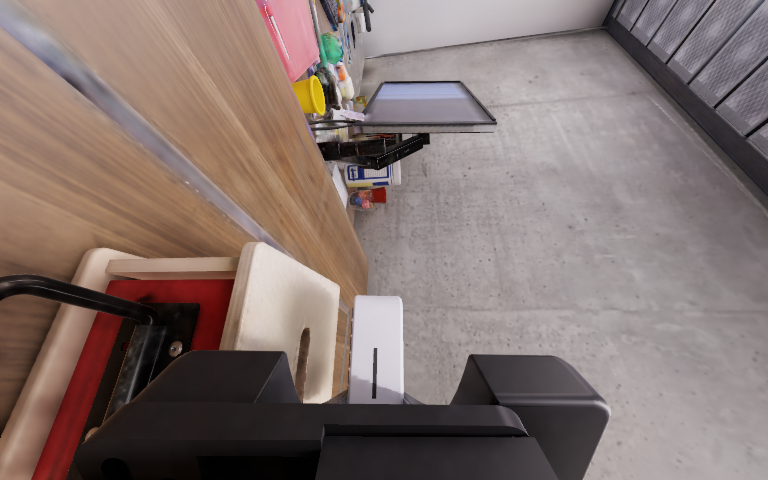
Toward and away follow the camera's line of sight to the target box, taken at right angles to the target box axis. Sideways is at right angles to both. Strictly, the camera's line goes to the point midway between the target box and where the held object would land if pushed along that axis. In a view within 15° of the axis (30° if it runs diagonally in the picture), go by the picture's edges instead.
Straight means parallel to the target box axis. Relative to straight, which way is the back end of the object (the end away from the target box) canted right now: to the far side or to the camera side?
Far side

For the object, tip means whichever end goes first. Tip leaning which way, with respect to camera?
Toward the camera.

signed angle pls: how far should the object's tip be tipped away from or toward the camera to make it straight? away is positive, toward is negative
+10°

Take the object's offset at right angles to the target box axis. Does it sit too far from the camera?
No.

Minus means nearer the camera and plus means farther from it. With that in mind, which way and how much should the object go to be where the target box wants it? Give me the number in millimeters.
+11 mm

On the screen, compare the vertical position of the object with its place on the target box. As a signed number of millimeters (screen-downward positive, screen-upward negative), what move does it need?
+8 mm
